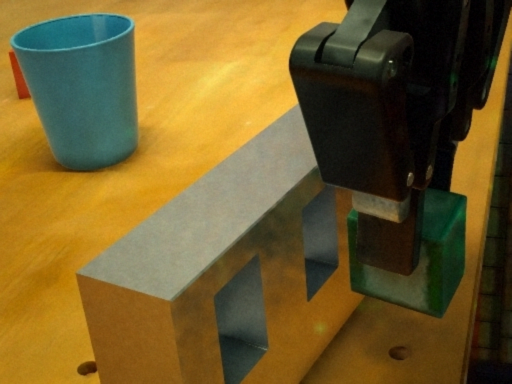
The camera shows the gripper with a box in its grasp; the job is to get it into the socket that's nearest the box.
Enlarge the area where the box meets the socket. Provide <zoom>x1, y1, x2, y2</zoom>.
<zoom>250, 110, 510, 370</zoom>
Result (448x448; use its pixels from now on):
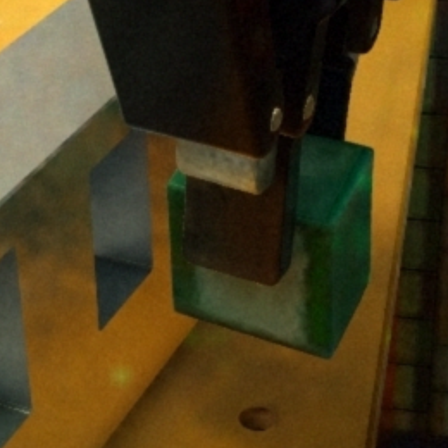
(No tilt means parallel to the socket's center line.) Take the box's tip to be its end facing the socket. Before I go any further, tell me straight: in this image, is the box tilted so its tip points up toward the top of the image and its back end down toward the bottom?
Yes
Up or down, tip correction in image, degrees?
Down 3°
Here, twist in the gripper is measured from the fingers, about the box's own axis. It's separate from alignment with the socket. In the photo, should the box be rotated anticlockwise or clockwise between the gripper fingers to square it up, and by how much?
It should be rotated 12° clockwise between the fingers.
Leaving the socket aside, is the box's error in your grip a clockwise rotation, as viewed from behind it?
No
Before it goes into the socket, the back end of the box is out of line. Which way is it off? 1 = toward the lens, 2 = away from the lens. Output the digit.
2
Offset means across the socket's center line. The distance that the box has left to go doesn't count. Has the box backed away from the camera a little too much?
Yes
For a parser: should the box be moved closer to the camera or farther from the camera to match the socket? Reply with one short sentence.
It should be moved closer to the camera.
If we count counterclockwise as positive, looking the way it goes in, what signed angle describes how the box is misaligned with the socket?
12°
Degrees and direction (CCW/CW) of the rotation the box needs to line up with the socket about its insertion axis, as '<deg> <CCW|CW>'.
12 CW
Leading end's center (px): [190, 211]
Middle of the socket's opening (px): [122, 224]
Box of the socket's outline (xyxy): [88, 115, 153, 333]
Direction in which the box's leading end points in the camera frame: [-0.86, -0.23, 0.45]
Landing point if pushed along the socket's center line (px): [144, 202]
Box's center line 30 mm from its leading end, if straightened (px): [316, 238]
